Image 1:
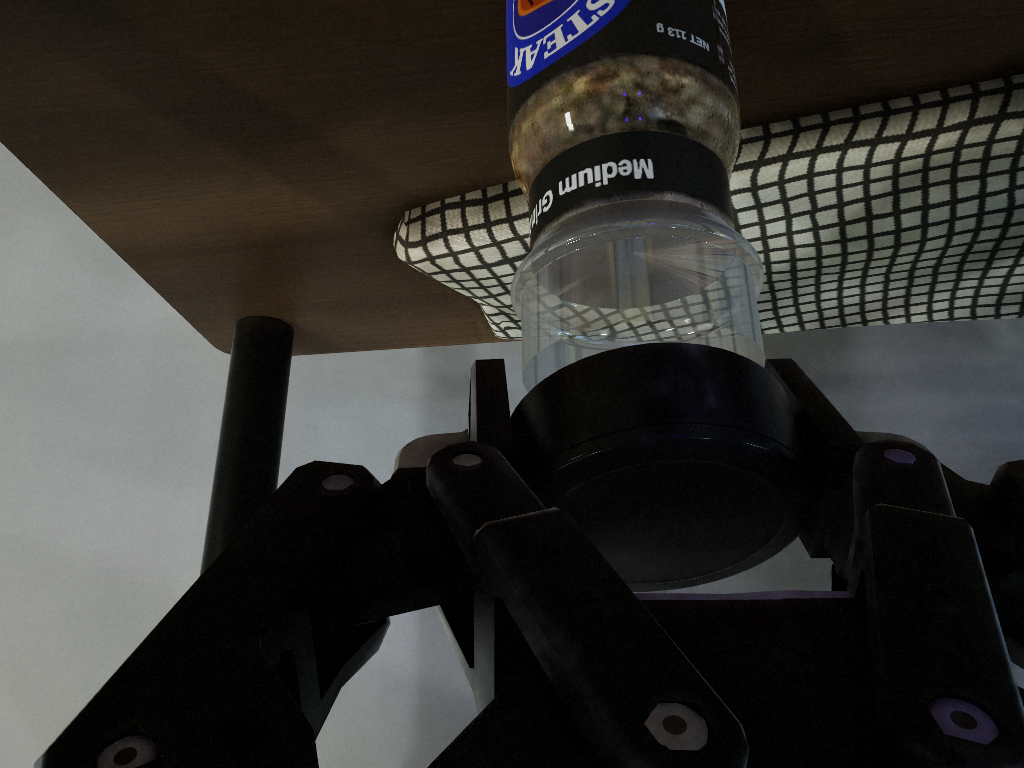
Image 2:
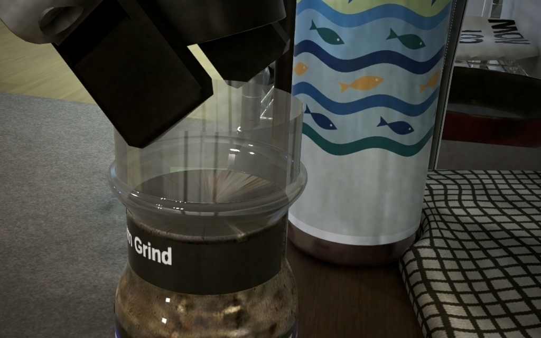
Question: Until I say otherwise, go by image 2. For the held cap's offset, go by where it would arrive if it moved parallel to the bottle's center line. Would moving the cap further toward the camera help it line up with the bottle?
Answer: Yes

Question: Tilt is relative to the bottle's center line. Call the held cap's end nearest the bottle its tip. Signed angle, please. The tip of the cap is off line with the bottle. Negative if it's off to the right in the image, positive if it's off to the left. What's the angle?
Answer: -14.6°

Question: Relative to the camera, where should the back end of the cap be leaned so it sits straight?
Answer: Toward the camera

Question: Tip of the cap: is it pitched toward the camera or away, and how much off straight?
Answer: Toward, 7.2°

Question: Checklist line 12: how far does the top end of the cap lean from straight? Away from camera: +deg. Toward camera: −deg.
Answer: 7.2°

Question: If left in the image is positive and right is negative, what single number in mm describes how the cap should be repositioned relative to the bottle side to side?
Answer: -6.7 mm

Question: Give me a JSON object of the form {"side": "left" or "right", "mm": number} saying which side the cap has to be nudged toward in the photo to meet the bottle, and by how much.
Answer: {"side": "right", "mm": 6.7}
